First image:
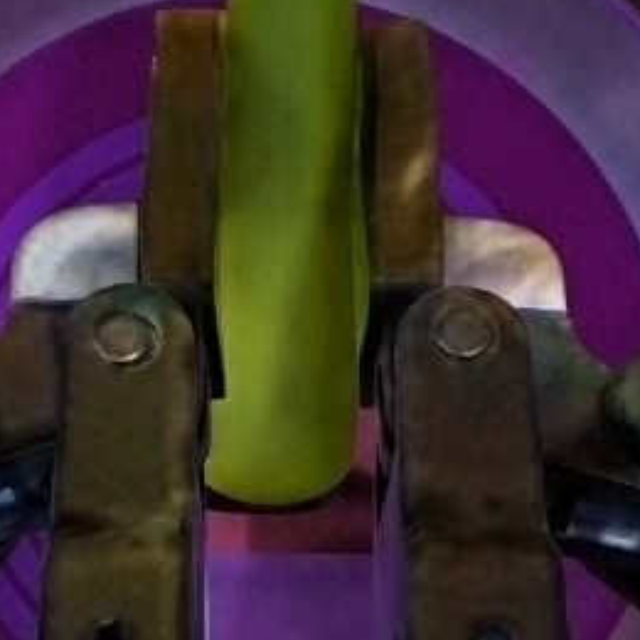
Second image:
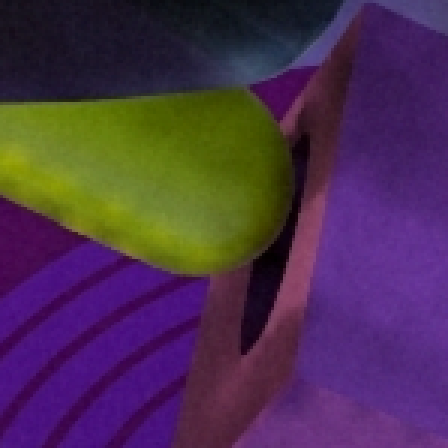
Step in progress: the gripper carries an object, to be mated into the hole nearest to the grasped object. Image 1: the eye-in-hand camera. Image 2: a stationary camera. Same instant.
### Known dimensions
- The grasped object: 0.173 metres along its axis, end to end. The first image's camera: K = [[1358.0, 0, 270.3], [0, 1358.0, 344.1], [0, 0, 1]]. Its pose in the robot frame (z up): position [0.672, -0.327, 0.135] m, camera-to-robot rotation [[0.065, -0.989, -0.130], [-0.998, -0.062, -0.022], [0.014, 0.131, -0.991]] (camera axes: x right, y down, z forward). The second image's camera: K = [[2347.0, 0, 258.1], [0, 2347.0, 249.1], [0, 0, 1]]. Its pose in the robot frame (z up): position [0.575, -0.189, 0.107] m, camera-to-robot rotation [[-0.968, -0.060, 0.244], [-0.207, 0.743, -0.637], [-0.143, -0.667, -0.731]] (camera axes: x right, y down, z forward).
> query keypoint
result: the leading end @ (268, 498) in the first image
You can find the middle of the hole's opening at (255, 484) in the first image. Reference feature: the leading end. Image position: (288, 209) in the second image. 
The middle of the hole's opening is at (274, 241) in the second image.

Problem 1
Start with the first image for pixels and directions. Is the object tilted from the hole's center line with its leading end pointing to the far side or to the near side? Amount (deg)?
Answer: 1° to the near side
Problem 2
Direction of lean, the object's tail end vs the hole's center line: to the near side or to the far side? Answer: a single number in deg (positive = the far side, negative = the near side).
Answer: 1
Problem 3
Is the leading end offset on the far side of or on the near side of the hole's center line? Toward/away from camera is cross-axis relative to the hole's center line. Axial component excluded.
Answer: Near side
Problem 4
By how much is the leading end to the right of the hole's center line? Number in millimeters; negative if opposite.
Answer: 1.9
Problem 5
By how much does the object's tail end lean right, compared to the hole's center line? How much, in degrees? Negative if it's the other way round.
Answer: 1
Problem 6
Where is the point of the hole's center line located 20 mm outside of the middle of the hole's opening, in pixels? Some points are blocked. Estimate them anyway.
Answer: (257, 380)
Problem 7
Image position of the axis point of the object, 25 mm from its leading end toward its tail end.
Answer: (275, 363)
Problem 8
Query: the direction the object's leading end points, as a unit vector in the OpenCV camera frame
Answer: [-0.04, 0.77, 0.63]
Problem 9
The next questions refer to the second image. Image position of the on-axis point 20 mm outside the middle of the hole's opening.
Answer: (80, 158)
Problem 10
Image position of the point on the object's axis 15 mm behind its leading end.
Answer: (142, 146)
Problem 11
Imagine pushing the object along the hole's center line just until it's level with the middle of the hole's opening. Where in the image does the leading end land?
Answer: (290, 209)
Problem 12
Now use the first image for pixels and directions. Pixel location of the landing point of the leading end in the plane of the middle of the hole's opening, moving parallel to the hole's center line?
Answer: (268, 499)
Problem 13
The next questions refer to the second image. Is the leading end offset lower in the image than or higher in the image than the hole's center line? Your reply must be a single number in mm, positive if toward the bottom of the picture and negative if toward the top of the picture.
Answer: -3.3
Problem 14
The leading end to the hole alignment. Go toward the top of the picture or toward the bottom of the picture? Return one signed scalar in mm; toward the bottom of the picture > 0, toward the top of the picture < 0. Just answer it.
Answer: 3.3
